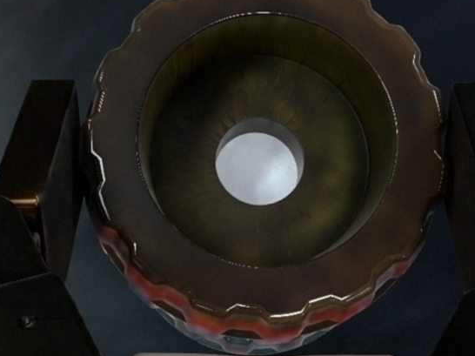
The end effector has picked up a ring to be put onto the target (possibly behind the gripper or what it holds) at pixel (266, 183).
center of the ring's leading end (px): (255, 174)
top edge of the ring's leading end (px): (253, 13)
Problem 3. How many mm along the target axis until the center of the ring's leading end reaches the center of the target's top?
Unclear when looking along the axis: about 0 to 13 mm. A side view would help.
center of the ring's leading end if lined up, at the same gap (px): (269, 178)
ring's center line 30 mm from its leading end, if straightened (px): (267, 144)
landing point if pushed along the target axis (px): (253, 179)
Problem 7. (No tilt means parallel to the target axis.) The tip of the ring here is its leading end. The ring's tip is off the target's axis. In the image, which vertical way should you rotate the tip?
Up
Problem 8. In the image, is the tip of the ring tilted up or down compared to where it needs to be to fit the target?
down
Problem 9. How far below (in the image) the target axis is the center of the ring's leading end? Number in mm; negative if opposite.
-0.8
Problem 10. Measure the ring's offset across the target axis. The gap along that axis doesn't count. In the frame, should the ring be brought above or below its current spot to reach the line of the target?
Below
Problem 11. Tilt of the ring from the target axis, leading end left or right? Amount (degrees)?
0°
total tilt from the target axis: 2°
